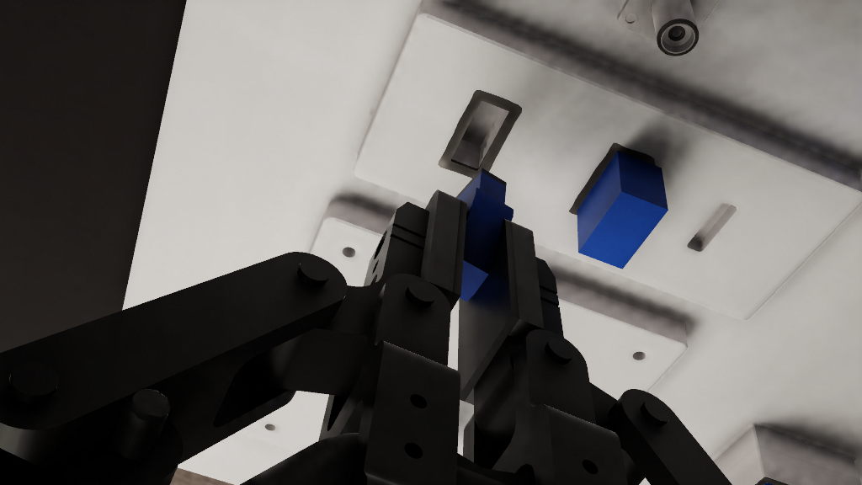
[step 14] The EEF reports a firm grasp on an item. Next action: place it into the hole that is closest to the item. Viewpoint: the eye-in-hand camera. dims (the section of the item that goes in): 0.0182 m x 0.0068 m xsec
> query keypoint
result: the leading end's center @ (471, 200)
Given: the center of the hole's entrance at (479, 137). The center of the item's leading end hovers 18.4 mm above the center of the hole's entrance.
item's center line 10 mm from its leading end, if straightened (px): (468, 228)
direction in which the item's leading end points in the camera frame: [0.12, -0.66, 0.74]
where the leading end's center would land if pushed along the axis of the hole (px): (476, 153)
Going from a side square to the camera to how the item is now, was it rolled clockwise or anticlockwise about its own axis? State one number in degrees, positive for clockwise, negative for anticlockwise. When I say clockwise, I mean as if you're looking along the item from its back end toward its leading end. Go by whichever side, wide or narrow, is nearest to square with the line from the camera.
28
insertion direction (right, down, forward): [0.11, -0.66, 0.74]
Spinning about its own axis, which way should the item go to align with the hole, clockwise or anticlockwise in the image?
It should go anticlockwise.
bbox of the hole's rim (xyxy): [449, 99, 510, 171]
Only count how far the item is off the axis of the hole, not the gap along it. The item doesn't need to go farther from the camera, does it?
No, it doesn't.
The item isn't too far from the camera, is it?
Yes, it is.
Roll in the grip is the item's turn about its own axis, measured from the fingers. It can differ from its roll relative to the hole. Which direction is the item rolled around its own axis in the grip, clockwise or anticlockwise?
clockwise
